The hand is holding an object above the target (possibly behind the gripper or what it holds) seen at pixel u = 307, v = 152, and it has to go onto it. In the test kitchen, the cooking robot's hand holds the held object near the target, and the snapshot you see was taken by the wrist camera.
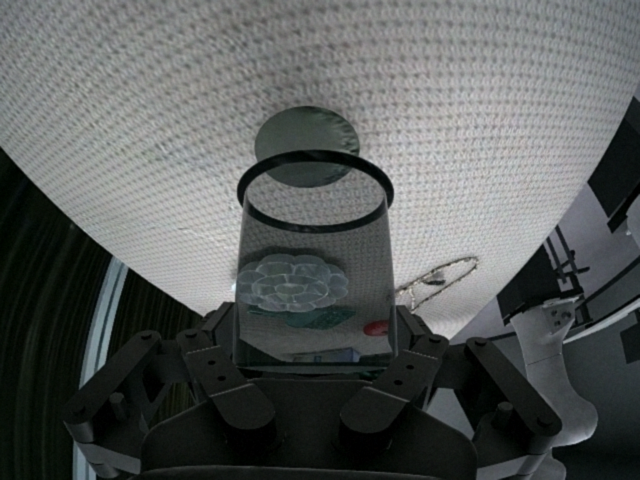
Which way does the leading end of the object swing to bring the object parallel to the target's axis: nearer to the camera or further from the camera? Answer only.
Further

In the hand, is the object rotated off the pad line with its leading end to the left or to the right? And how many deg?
Left, 1.0°

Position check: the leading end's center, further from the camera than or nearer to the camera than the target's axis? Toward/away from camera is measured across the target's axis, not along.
Nearer

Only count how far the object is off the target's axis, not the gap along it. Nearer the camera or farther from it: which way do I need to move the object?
Farther from it.
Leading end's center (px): (314, 195)
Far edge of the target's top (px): (307, 188)
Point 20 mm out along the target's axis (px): (306, 170)
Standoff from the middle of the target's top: 52 mm
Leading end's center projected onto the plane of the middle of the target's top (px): (314, 141)
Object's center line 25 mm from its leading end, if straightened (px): (315, 230)
